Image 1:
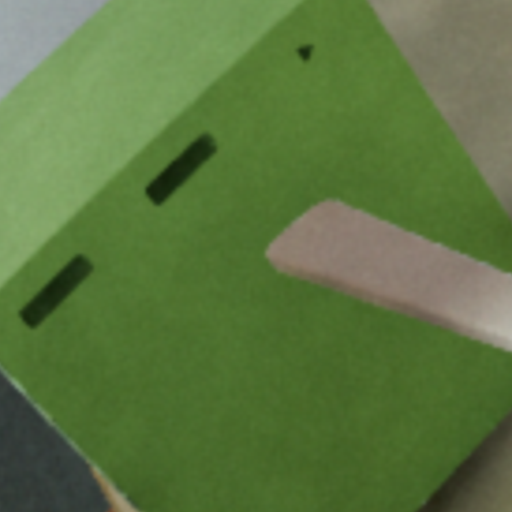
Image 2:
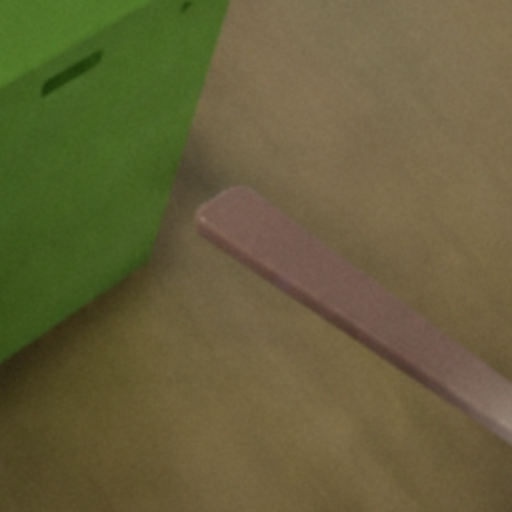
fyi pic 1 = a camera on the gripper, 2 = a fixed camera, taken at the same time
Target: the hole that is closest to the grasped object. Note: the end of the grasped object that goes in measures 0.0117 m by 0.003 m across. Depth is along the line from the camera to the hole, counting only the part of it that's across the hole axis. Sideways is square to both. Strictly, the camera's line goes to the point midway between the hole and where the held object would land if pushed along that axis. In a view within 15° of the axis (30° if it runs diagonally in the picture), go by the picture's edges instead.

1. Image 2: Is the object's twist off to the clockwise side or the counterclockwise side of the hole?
clockwise

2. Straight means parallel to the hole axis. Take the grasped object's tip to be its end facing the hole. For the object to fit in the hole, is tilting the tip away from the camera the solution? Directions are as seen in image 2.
No

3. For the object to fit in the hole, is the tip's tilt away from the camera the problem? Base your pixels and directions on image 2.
Yes

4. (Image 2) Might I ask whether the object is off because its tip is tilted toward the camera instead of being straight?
No

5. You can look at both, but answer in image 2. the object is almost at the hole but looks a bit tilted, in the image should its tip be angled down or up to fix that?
its tip should be angled up.

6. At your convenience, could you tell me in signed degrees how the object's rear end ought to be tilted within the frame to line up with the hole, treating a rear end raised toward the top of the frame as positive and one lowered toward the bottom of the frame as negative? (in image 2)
-6°

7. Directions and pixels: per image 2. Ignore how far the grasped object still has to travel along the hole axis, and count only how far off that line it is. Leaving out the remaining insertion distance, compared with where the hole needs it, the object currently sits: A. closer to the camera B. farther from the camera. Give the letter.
B
